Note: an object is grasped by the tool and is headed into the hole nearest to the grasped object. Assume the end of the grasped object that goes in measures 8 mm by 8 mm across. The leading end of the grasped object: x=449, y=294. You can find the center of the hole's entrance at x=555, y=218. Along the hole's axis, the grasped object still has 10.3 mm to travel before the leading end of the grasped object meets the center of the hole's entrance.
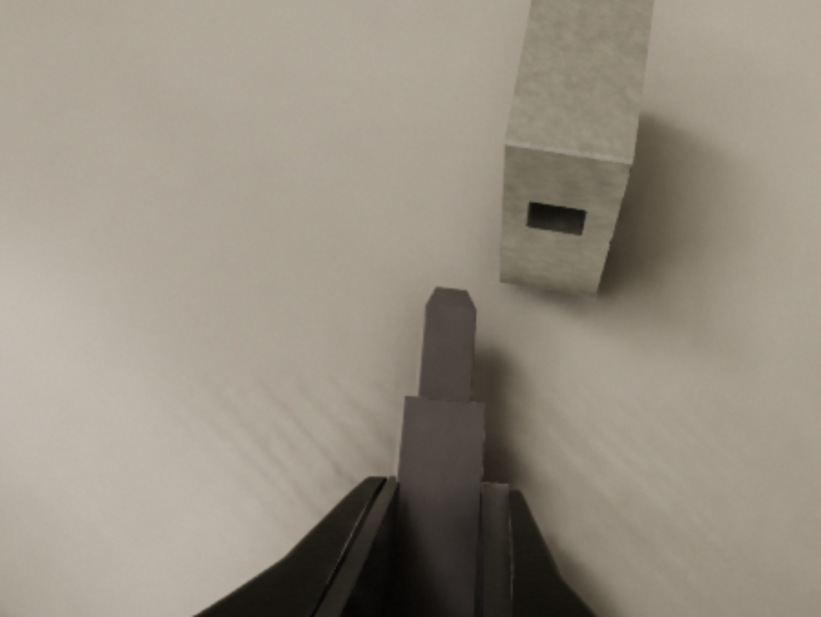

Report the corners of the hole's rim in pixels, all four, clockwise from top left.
x=528, y=201, x=587, y=210, x=581, y=235, x=526, y=226

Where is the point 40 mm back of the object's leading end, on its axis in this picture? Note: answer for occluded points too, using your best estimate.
x=431, y=546

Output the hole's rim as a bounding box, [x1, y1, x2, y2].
[526, 201, 587, 235]

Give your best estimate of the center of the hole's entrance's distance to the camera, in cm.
15.5 cm

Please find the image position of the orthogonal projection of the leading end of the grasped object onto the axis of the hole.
x=545, y=280

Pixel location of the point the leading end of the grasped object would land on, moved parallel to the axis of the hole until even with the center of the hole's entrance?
x=461, y=237

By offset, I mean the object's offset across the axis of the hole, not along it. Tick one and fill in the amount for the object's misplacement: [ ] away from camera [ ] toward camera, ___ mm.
Away from camera, 13 mm

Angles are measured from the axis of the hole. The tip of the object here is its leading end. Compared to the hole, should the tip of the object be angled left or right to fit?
Right.

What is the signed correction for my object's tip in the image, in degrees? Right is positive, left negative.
6.7°

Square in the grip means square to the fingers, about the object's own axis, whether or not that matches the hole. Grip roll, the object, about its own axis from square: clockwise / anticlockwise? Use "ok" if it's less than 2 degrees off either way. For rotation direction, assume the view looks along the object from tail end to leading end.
Clockwise

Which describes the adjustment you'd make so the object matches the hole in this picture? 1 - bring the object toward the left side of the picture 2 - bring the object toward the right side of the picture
2

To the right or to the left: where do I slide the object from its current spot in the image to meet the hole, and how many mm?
To the right, 14 mm

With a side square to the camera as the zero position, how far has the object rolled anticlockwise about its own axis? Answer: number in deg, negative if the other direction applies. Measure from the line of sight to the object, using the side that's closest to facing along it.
-5.4

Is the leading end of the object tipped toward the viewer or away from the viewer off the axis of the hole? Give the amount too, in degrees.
Away, 5.4 degrees

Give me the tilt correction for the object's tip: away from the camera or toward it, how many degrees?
Toward the camera, 5.4°

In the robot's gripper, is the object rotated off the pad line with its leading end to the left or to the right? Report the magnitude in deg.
Left, 0.2 degrees
